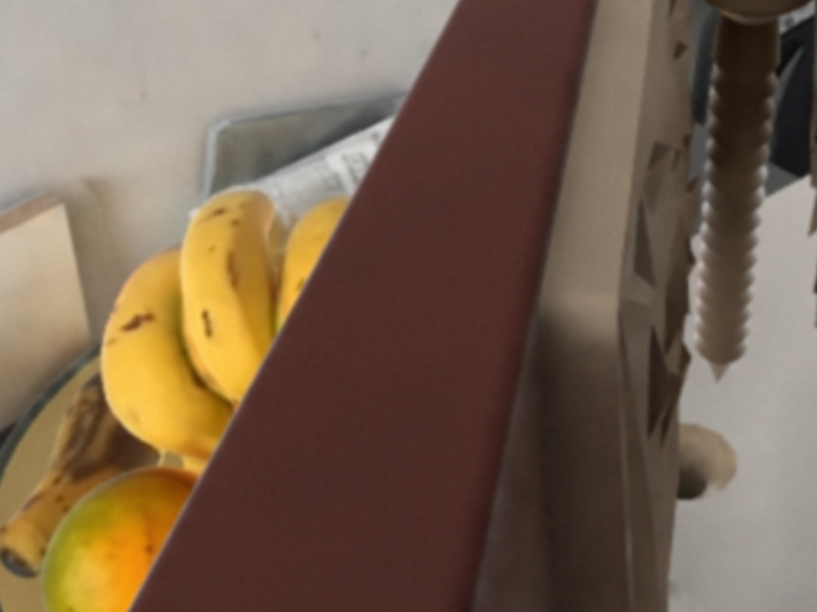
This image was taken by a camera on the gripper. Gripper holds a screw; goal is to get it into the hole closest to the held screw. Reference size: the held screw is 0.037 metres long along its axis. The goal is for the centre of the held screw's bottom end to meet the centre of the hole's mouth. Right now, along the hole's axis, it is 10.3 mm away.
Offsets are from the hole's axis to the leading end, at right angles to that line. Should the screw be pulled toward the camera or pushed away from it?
pushed
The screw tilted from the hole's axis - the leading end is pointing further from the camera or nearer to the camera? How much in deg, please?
15.5 degrees further
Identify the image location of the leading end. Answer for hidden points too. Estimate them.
[717, 383]
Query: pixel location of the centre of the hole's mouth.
[684, 460]
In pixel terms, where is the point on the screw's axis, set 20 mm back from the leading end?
[734, 184]
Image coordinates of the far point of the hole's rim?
[687, 428]
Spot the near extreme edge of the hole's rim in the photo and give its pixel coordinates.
[681, 494]
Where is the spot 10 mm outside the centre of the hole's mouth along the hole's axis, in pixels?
[693, 351]
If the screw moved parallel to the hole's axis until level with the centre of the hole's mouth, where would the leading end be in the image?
[706, 498]
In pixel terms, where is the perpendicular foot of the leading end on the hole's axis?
[693, 347]
